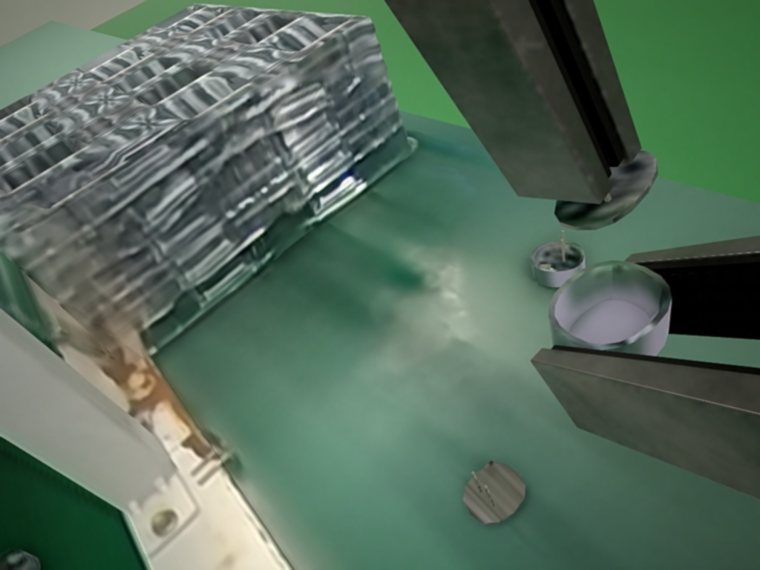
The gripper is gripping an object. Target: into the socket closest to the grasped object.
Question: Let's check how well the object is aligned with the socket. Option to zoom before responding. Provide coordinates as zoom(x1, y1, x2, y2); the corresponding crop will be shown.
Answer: zoom(410, 70, 740, 400)
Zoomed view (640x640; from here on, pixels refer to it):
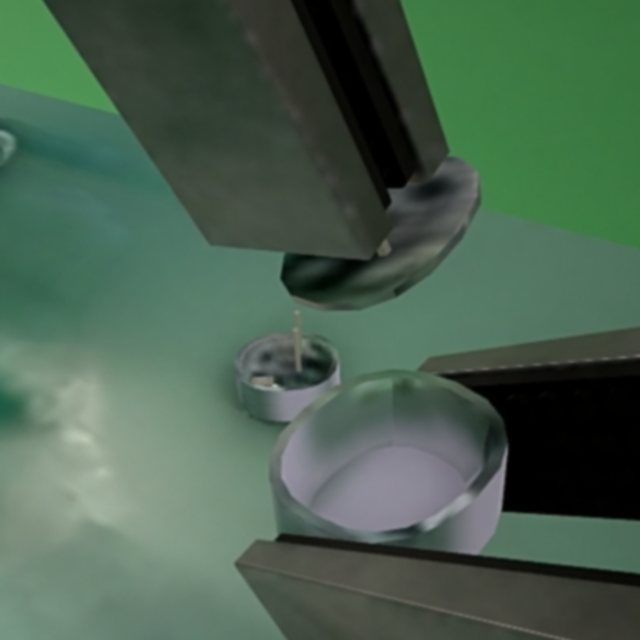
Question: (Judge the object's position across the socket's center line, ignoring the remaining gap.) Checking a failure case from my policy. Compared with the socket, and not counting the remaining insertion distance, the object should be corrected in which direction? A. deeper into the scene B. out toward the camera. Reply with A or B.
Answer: B
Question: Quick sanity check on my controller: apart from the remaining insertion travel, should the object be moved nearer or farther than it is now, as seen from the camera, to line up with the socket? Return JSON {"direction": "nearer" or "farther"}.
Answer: {"direction": "nearer"}
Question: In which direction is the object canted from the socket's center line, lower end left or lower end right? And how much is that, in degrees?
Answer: 19° right
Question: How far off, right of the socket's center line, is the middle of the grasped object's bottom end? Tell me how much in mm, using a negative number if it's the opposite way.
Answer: -0.3
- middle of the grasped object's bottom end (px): (379, 234)
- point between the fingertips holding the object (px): (311, 180)
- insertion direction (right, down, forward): [0.30, 0.68, 0.67]
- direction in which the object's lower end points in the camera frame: [0.58, 0.63, 0.52]
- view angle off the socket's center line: 41°
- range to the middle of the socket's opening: 13.0 cm
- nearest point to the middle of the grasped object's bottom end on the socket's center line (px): (383, 331)
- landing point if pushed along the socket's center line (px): (380, 354)
